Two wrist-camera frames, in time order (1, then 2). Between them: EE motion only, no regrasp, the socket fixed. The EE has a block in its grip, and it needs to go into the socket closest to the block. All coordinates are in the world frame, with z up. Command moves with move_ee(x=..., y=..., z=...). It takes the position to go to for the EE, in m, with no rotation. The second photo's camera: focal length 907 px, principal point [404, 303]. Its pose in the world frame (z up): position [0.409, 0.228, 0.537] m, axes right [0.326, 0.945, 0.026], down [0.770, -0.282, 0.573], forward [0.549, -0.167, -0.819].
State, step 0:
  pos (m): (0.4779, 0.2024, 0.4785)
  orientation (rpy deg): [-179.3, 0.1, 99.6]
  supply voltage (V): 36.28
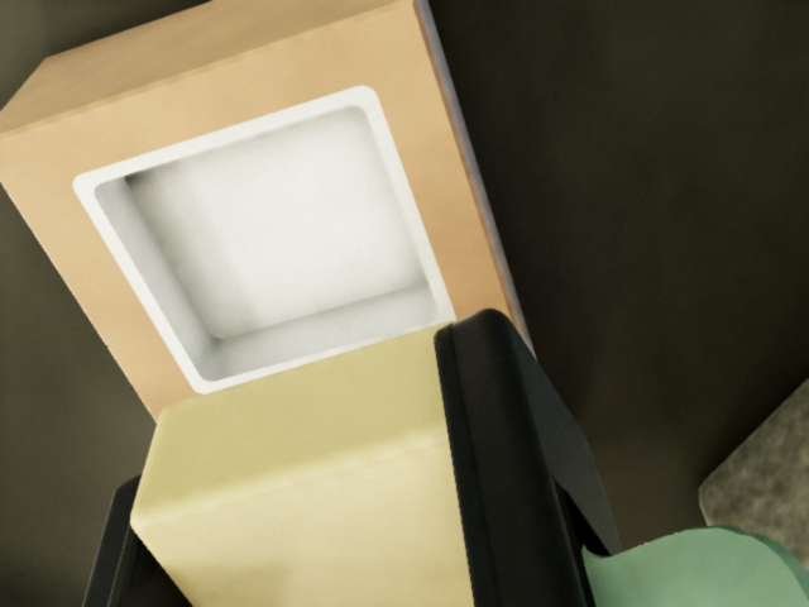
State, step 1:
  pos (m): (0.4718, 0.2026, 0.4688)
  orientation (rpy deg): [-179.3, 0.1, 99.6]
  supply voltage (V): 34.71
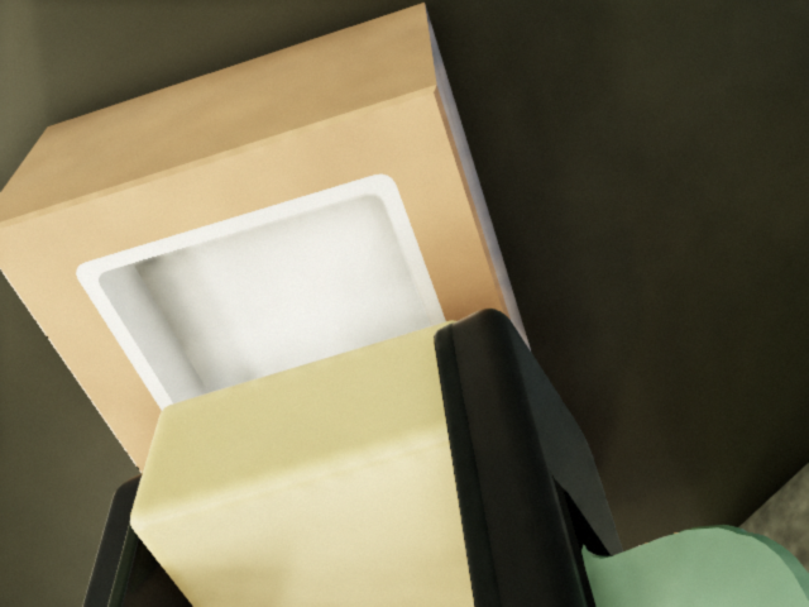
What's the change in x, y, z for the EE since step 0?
(-0.0061, 0.0002, -0.0097)
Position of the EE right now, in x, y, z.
(0.4718, 0.2026, 0.4688)
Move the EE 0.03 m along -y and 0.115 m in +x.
move_ee(x=0.5868, y=0.1726, z=0.4688)
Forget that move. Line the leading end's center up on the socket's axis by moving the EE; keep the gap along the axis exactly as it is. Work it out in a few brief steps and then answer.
Now at (0.4718, 0.2026, 0.4688)
Move by (-0.0069, -0.0067, 0.0000)
x: 0.4718 - 0.0069 = 0.4649
y: 0.2026 - 0.0067 = 0.1959
z: 0.4688 + 0.0000 = 0.4688
Answer: move_ee(x=0.4649, y=0.1959, z=0.4688)
